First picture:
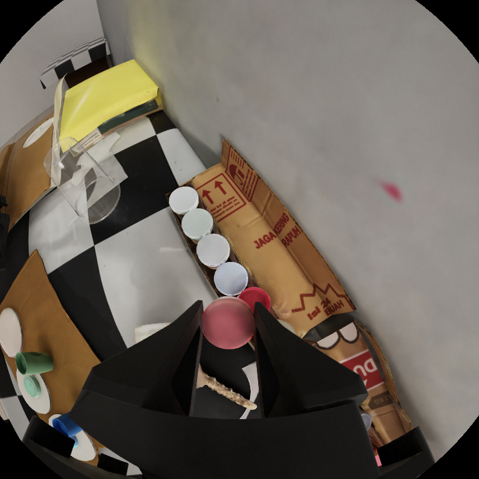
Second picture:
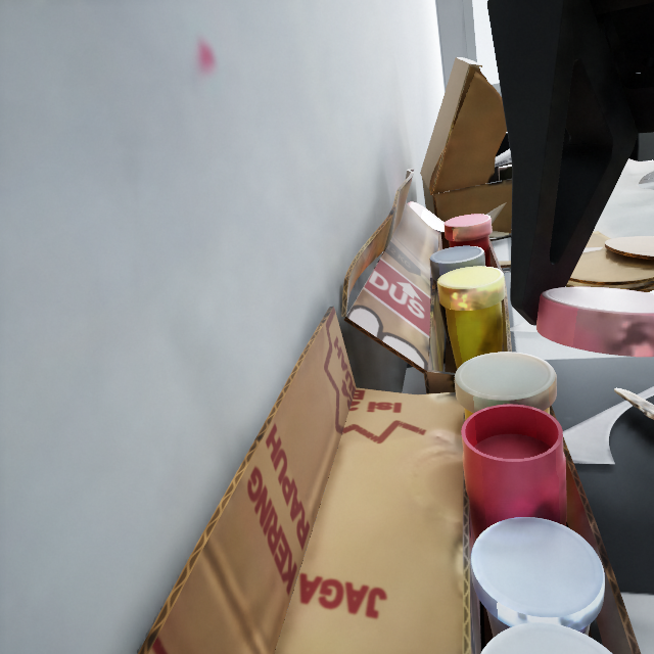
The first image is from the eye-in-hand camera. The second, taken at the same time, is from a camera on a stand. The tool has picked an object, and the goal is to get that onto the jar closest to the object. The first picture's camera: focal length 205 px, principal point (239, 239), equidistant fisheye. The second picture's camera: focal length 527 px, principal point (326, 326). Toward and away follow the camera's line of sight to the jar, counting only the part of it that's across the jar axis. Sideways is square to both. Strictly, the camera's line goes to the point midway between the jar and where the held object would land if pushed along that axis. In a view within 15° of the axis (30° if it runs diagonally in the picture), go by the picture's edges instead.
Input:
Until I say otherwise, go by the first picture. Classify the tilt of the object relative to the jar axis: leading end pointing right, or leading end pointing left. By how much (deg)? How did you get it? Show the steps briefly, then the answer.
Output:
Leading end at (228, 320)
10 mm back along its center line: (228, 325)
If it were straight, that would be at (229, 321)
The difference has a component of 0.8 px left
At about 1.84 px/mm, that's 0.8 / 1.84 = 0.4 mm
Its rear end leans asin(0.4 / 10) = 2° that way, so its leading end points right
So: 2° right

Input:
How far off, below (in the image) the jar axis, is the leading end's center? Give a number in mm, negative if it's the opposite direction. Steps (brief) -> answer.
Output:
Leading end at (228, 320), jar at (254, 303)
Gap along the axis ≈ 25.1 mm
Pushed straight on, it lands at (228, 320)
Its miss has a component of 16.9 px down in the image
Scale that way ≈ 1.37 px/mm
Offset = 16.9 / 1.37 = 12.3 mm
So: 12.3

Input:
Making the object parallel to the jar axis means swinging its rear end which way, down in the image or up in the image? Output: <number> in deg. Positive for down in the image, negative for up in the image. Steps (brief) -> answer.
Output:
Leading end at (228, 320)
10 mm back along its center line: (228, 325)
If it were straight, that would be at (229, 321)
The difference has a component of 4.4 px down in the image
At about 1.79 px/mm, that's 4.4 / 1.79 = 2.5 mm
Its rear end leans asin(2.5 / 10) = 14° that way, so its leading end points up in the image
So: -14
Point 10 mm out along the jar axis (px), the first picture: (256, 302)
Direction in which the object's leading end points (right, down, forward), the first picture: [-0.03, 0.14, 0.99]
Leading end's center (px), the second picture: (606, 336)
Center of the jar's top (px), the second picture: (510, 430)
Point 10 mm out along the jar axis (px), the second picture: (508, 398)
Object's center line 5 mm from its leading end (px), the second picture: (609, 315)
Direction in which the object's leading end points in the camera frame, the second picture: [-0.01, 0.97, 0.26]
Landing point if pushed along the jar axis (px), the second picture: (605, 426)
